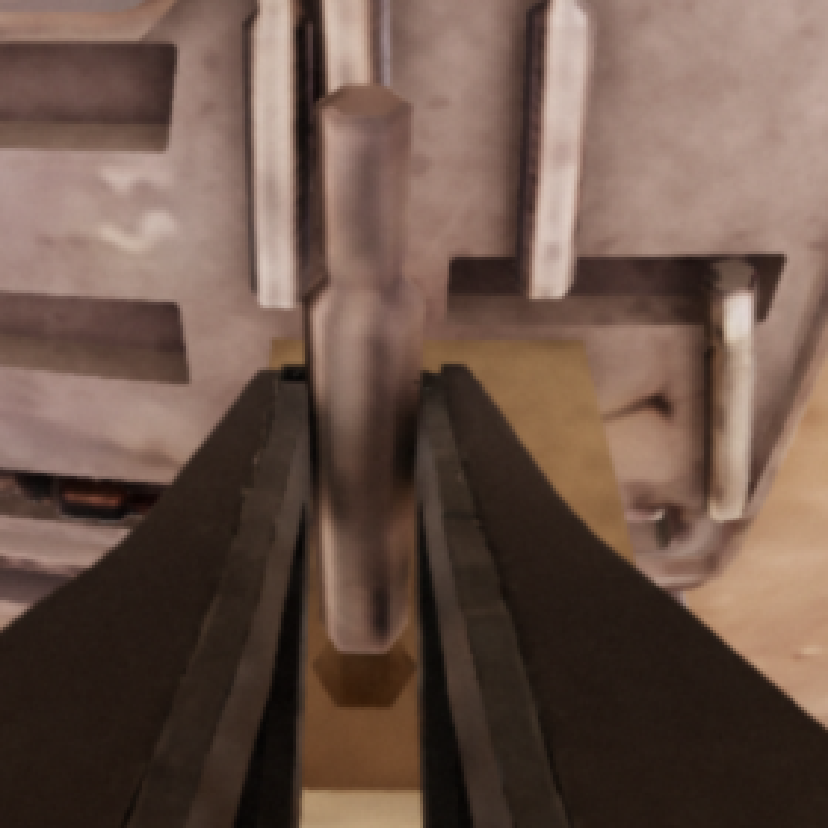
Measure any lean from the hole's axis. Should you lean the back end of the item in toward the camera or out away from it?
toward
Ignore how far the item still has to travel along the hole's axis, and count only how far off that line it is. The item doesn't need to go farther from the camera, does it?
Yes, it does.
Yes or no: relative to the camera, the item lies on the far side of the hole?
No
